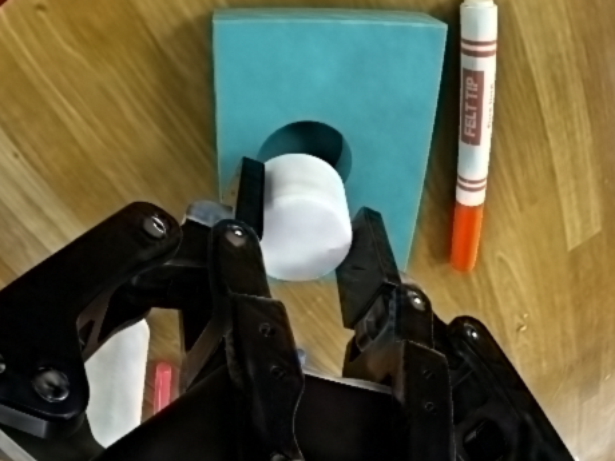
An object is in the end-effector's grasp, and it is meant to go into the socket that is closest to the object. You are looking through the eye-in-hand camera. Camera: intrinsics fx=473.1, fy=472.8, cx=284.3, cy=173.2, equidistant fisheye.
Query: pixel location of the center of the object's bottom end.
(295, 196)
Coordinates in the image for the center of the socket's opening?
(304, 165)
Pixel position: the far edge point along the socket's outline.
(314, 204)
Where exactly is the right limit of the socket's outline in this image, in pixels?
(351, 152)
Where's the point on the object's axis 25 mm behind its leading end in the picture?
(297, 241)
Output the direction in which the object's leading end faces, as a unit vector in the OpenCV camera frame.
[-0.01, -0.51, 0.86]
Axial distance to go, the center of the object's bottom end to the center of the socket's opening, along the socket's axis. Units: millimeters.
15.9 mm
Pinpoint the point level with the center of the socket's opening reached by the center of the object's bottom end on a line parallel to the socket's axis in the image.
(289, 174)
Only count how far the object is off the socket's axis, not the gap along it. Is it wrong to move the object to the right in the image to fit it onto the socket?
No
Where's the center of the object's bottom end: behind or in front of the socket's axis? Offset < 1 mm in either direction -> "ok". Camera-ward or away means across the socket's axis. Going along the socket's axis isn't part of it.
behind
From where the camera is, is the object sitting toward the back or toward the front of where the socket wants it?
back
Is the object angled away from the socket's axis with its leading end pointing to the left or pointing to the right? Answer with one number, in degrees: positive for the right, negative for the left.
+5.8
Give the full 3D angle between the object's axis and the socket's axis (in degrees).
5.8 degrees
